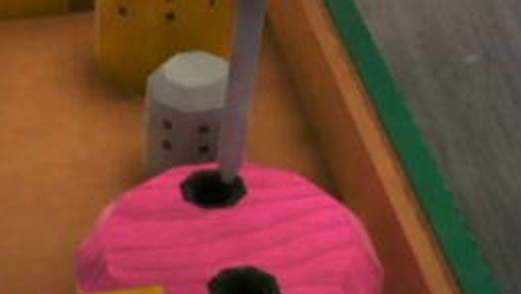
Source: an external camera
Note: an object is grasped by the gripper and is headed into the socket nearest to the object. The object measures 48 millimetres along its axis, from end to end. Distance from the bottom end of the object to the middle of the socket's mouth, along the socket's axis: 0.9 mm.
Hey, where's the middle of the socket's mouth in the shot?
(212, 188)
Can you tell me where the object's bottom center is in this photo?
(227, 181)
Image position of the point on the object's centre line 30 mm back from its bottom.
(249, 19)
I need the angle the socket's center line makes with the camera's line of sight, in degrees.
53°
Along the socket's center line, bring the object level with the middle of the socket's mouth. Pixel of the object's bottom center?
(227, 185)
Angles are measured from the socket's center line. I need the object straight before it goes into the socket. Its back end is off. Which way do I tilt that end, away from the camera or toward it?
Away from the camera.
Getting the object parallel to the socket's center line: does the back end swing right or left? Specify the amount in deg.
Left, 5°
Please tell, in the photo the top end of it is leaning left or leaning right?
right
